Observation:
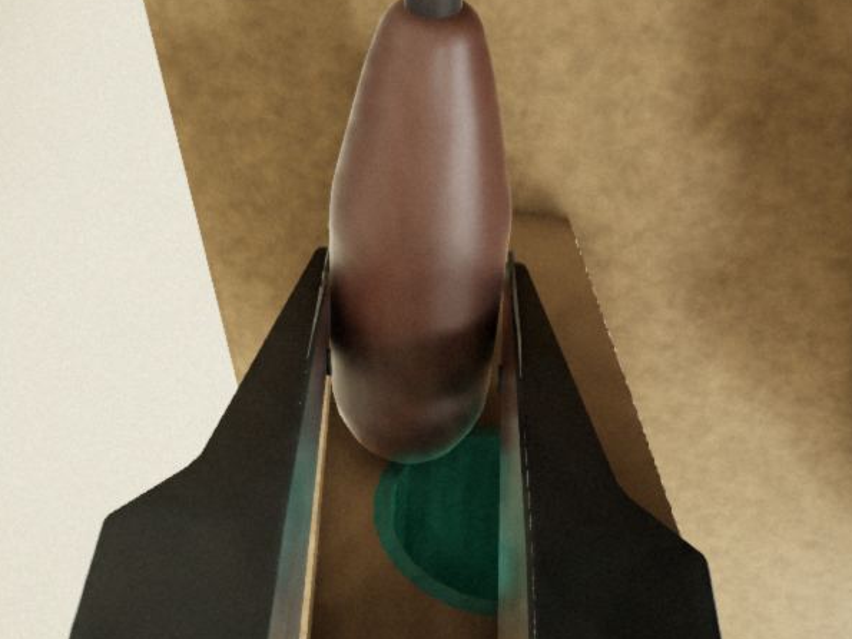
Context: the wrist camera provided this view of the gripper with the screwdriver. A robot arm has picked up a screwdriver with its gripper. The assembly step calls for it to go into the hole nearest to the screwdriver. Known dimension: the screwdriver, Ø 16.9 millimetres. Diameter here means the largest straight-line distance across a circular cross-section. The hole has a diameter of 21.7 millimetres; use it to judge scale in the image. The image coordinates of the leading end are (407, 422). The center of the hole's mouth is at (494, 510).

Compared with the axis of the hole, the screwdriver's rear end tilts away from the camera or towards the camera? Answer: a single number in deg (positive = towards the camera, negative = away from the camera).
10

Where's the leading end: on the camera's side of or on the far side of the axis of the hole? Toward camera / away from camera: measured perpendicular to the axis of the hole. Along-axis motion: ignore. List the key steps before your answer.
Leading end at (407, 422), hole at (494, 510)
Gap along the axis ≈ 2.2 mm
Pushed straight in, it lands at (406, 436)
Its miss has a component of 61.9 px away from the camera
Scale that way ≈ 6.79 px/mm
Offset = 61.9 / 6.79 = 9.1 mm
Final answer: Far side

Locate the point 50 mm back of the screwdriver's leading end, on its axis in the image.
(432, 26)

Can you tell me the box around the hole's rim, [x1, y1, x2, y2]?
[390, 435, 599, 601]

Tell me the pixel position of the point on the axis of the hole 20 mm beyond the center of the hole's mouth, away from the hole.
(515, 356)

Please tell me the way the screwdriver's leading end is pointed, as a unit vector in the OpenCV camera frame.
[-0.05, 0.80, 0.59]

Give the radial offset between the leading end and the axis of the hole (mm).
13.8 mm
